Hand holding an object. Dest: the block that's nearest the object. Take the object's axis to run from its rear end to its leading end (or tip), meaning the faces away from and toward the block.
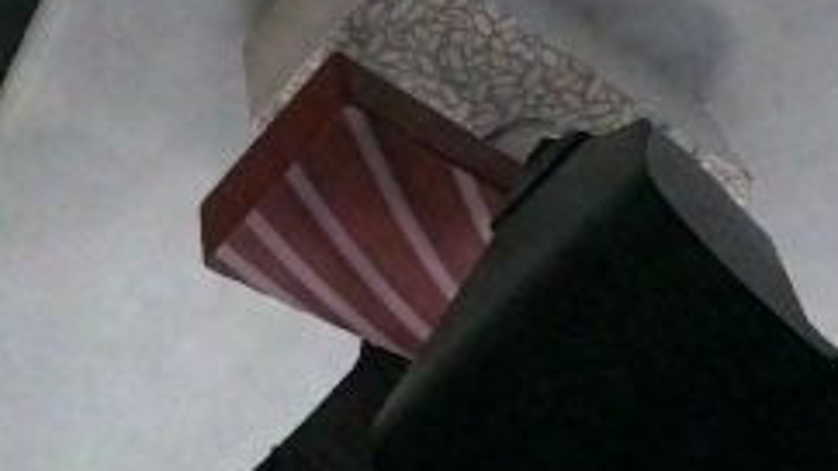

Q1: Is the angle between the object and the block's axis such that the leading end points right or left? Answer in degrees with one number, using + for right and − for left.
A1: 0
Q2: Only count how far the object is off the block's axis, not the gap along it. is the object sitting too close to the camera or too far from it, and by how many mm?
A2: too close to the camera, 7.8 mm
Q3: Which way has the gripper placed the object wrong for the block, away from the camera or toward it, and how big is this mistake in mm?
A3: Toward the camera, 7.8 mm.
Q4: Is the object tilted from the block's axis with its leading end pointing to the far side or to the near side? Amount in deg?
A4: near side, 2 degrees
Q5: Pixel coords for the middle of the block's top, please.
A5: (523, 169)
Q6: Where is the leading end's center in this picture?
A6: (516, 268)
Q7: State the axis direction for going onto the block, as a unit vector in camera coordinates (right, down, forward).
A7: [-0.19, -0.62, 0.76]
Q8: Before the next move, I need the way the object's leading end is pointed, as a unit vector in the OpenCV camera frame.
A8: [-0.21, -0.64, 0.74]
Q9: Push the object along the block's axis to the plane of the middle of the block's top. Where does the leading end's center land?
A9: (470, 143)
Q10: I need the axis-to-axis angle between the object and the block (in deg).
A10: 2 degrees
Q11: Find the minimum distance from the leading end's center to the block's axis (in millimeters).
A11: 9.6 mm
